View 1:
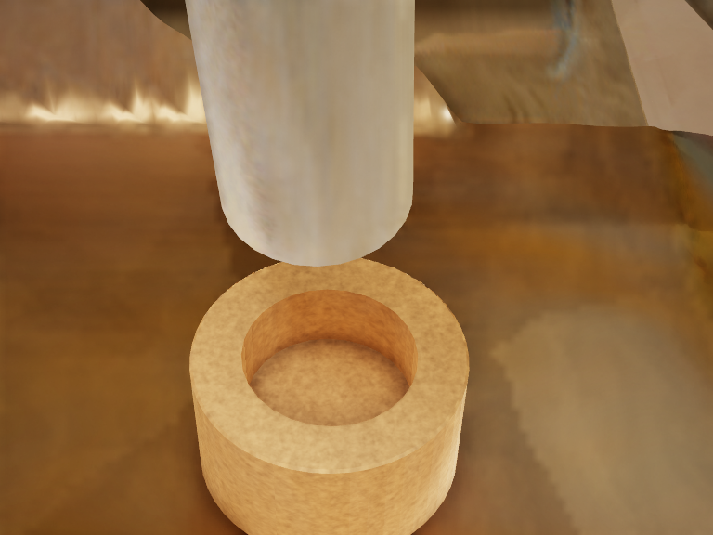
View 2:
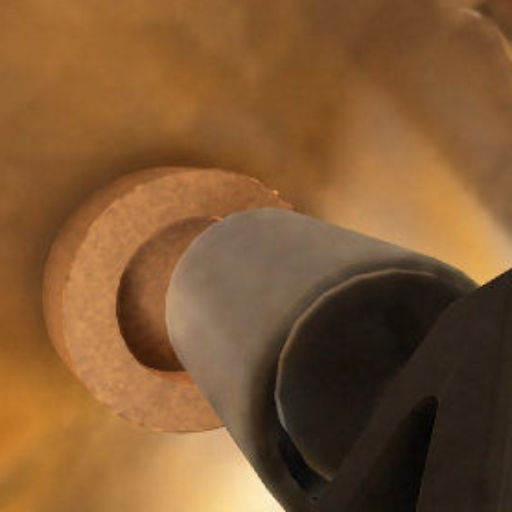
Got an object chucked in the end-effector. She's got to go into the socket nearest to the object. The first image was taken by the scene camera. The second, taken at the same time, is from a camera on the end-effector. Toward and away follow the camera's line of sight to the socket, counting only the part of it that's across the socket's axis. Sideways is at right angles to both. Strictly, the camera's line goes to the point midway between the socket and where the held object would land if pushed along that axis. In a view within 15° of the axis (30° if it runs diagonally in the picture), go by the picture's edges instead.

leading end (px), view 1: (316, 192)
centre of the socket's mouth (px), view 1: (329, 354)
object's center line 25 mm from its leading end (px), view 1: (313, 108)
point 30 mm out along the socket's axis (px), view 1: (330, 269)
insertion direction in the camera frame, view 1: [-0.02, 0.69, 0.73]
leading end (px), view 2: (260, 301)
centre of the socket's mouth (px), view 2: (201, 299)
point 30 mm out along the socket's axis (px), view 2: (233, 313)
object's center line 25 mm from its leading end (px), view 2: (286, 322)
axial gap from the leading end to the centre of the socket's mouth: 50 mm
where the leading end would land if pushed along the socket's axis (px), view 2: (203, 280)
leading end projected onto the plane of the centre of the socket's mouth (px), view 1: (317, 342)
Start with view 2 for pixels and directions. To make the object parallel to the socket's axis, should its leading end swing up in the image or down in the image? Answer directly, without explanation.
down
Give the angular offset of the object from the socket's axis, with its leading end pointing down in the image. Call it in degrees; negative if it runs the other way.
-5
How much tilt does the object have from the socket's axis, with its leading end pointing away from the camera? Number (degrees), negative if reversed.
3
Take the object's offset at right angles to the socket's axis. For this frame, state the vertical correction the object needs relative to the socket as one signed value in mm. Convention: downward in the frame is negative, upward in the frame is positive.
-5 mm
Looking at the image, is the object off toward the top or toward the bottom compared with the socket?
It's off toward the top of the image.
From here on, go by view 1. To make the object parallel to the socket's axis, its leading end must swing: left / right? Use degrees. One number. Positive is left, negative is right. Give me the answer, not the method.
1
